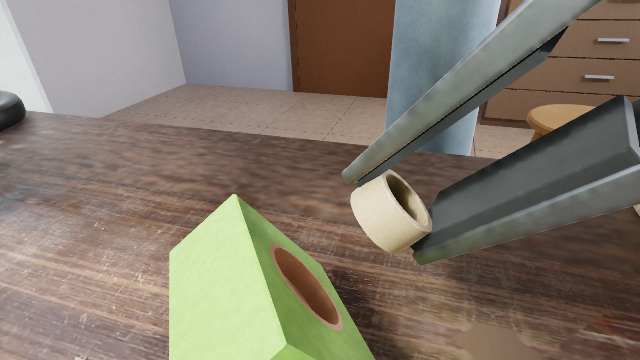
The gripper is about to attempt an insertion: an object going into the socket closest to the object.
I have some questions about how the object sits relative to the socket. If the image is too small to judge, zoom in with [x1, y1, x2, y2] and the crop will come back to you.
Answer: [220, 120, 430, 330]
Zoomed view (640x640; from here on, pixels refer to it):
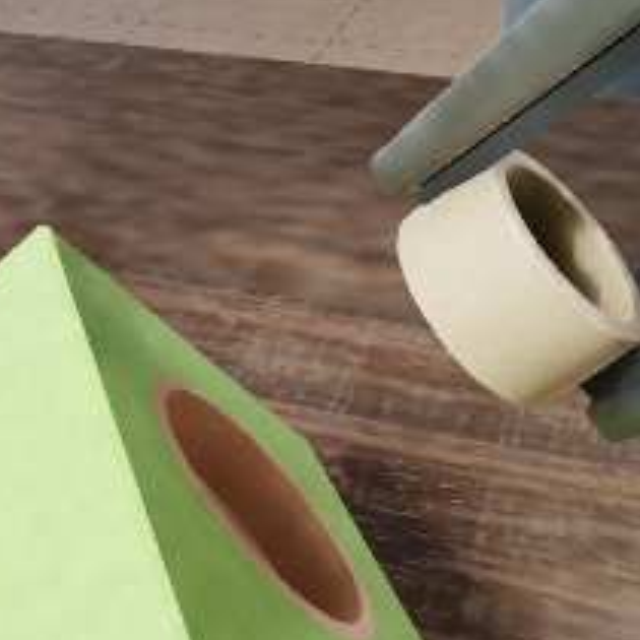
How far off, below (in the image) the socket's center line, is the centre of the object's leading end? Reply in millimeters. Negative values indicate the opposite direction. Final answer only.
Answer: -0.1
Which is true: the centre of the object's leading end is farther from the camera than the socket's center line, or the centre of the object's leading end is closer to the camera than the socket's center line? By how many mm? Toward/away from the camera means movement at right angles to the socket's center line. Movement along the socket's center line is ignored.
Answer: farther, 1.6 mm
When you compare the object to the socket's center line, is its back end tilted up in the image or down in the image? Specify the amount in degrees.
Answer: down, 5.4 degrees
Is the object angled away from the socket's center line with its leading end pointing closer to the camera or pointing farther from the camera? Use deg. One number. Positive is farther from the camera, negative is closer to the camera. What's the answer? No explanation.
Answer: 23.4
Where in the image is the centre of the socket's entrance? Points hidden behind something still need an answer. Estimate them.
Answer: (264, 499)
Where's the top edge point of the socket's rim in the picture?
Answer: (173, 388)
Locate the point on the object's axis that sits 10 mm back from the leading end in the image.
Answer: (562, 245)
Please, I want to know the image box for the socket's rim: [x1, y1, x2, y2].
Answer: [165, 388, 361, 623]
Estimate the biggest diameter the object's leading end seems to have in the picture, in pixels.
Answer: 233 px
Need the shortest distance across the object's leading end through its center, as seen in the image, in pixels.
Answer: 88 px
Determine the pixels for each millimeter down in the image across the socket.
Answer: 11.4
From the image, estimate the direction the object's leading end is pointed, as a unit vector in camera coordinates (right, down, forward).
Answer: [-0.68, 0.60, 0.43]
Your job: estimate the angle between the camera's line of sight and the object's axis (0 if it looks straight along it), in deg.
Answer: 67.6 degrees
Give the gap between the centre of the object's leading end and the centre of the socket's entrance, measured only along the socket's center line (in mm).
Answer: 25.4 mm
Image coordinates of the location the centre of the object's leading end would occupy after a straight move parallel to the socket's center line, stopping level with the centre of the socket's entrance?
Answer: (267, 496)
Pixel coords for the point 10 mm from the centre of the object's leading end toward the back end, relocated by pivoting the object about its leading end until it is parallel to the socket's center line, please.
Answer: (558, 234)
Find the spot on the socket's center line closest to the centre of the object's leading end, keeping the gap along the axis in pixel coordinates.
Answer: (476, 309)
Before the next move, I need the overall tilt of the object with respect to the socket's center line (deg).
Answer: 24.0 degrees
